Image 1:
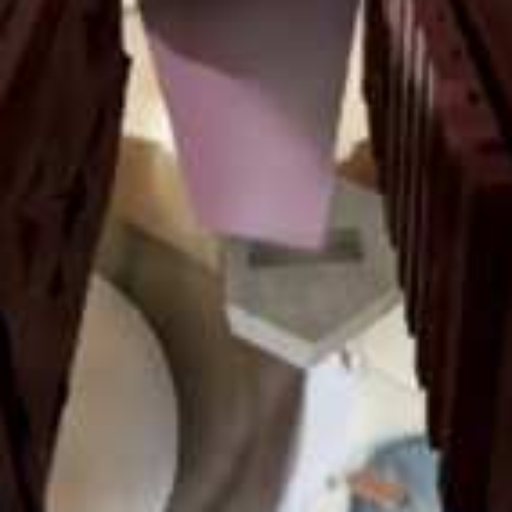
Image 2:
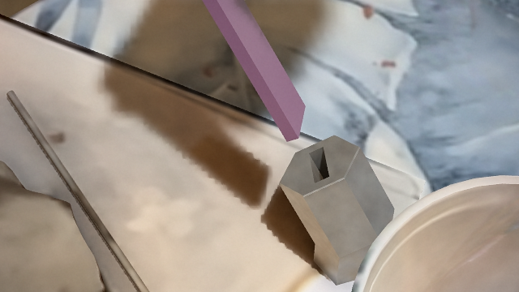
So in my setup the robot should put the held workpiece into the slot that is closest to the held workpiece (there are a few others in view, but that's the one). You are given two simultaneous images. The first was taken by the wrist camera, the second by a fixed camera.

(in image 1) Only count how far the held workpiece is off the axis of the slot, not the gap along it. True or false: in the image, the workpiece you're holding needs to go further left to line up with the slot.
False

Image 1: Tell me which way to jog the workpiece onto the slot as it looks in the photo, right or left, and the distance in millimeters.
Right, 7.6 millimeters

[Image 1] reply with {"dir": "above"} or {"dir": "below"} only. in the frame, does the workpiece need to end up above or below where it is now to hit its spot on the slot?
{"dir": "above"}

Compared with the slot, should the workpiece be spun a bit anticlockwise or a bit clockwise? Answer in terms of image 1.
anticlockwise

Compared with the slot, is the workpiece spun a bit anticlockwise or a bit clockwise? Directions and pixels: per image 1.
clockwise

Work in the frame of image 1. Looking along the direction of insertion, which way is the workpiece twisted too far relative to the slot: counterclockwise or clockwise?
clockwise
